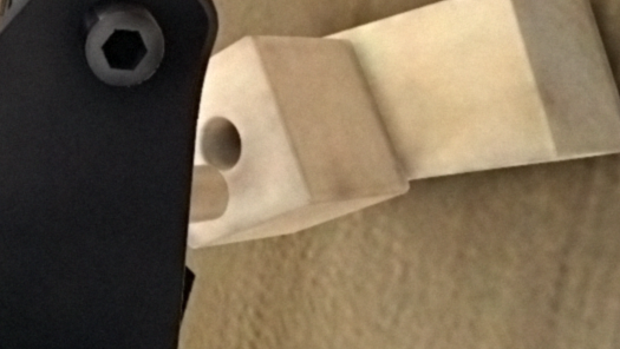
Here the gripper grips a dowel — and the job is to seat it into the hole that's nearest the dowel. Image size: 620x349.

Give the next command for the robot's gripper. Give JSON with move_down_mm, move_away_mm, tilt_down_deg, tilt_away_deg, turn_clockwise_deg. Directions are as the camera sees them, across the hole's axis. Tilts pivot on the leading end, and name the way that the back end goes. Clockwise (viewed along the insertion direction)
{"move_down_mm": -8.0, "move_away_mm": 2.9, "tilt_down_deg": -1, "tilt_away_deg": 0, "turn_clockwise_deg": 0}
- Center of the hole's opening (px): (218, 144)
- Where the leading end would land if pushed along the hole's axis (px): (237, 189)
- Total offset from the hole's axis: 8.5 mm
